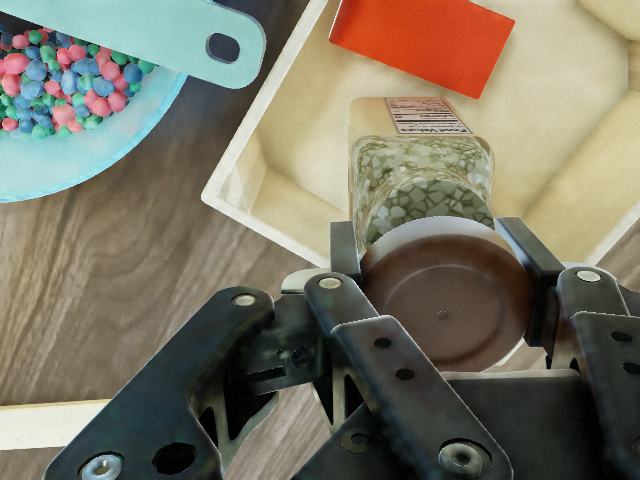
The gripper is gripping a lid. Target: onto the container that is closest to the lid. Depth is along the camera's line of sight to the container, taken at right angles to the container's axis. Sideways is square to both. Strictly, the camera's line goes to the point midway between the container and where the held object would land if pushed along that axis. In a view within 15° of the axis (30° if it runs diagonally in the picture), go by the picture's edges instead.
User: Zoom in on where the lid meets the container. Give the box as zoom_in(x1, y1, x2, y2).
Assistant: zoom_in(260, 110, 580, 430)
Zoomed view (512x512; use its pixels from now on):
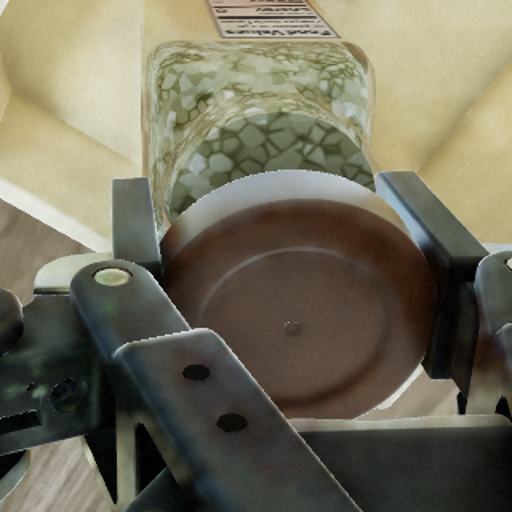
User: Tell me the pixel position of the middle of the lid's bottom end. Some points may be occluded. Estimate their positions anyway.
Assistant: (280, 289)
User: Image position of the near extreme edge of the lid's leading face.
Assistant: (239, 176)
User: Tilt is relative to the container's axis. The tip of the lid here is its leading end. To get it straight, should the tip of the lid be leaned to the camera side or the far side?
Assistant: Lean it 4° to the far side.
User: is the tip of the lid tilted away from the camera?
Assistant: no
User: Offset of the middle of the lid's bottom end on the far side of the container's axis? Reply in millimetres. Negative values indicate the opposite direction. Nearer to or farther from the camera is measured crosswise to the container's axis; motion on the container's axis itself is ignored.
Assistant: 12
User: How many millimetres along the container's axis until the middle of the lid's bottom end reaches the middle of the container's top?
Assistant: 4 mm
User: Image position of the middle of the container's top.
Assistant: (273, 212)
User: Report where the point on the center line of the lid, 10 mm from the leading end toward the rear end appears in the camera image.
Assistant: (291, 324)
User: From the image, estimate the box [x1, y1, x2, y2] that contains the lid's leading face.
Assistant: [146, 168, 418, 395]
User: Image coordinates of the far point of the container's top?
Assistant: (305, 303)
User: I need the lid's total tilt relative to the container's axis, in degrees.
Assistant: 4 degrees
